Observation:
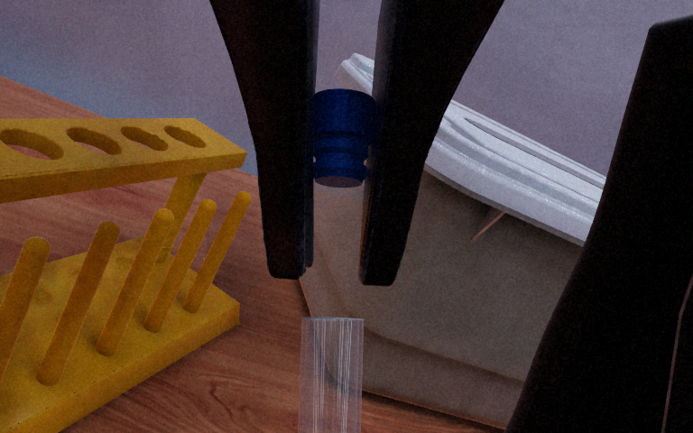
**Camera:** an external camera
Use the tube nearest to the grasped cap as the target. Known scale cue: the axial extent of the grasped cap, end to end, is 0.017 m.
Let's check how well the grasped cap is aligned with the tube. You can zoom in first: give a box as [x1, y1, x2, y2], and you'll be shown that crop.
[210, 60, 520, 370]
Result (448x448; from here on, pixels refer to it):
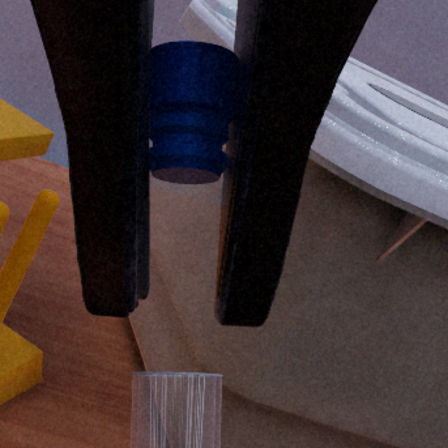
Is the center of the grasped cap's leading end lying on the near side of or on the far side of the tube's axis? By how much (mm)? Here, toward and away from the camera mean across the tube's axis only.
Can't tell exactly from this view: somewhere between 19.0 mm to the near side and 2.0 mm to the far side. I'd look again from closer, or from another side.
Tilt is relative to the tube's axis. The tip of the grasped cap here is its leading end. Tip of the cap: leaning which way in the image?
Left
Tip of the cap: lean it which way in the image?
Right
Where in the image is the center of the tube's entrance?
(177, 373)
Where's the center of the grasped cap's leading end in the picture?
(185, 176)
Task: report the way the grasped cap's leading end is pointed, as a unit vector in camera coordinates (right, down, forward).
[-0.05, 0.98, -0.19]
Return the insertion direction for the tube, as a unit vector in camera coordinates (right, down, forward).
[-0.03, 0.98, -0.19]
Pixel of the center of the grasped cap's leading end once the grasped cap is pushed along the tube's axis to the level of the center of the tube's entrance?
(179, 372)
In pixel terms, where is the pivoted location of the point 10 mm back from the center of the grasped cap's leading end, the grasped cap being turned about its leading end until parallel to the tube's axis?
(187, 105)
